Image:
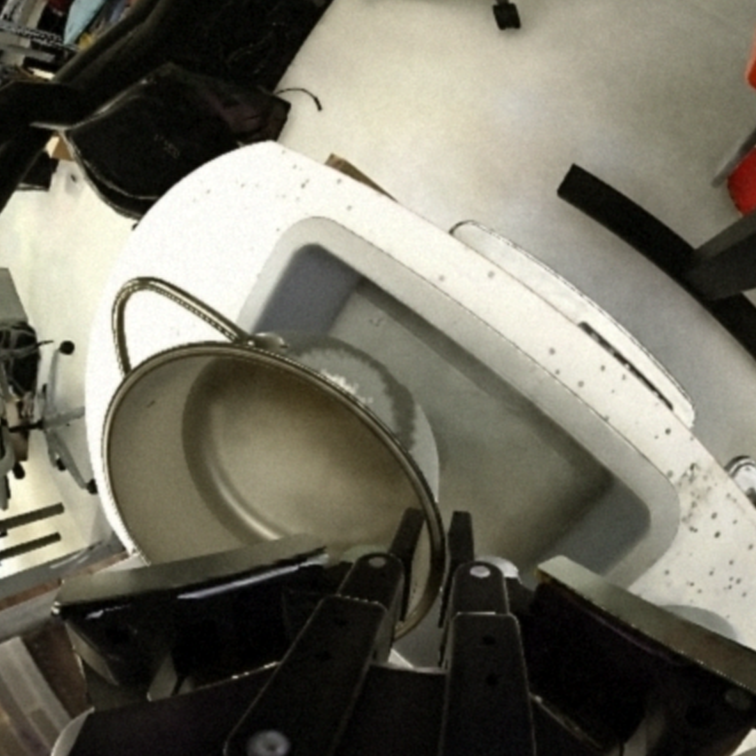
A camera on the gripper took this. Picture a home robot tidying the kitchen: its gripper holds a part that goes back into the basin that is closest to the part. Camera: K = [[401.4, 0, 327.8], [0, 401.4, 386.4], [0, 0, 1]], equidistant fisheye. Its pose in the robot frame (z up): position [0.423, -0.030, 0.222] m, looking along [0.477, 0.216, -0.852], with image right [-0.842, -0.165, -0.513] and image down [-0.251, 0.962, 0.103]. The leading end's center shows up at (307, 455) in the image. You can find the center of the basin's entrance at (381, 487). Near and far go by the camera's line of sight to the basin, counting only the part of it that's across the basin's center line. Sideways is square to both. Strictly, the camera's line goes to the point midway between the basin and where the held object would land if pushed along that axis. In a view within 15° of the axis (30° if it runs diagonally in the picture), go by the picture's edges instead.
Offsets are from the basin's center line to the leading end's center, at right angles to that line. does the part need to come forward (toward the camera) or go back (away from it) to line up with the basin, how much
forward, 6.4 mm
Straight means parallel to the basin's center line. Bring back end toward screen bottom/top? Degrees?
Toward screen top, 16°
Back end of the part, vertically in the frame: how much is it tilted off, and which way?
16°, down
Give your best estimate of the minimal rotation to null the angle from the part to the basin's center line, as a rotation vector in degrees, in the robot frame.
[9, 13, 0]
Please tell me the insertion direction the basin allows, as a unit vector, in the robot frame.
[0.00, 0.00, -1.00]
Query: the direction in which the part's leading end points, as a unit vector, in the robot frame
[0.23, -0.15, -0.96]
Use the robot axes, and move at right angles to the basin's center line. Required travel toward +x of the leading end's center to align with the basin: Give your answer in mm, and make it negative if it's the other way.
-27.3
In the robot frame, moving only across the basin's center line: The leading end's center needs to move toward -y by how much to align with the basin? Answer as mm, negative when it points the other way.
-16.3
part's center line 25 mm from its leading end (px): (285, 483)
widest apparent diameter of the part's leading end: 226 px
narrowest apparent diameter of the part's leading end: 186 px
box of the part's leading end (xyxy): [211, 342, 424, 544]
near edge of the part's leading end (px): (398, 392)
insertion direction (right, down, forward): [0.51, -0.10, 0.85]
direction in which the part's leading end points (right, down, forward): [0.32, -0.31, 0.90]
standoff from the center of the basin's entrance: 30.3 mm
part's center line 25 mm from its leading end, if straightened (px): (273, 470)
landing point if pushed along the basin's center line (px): (340, 441)
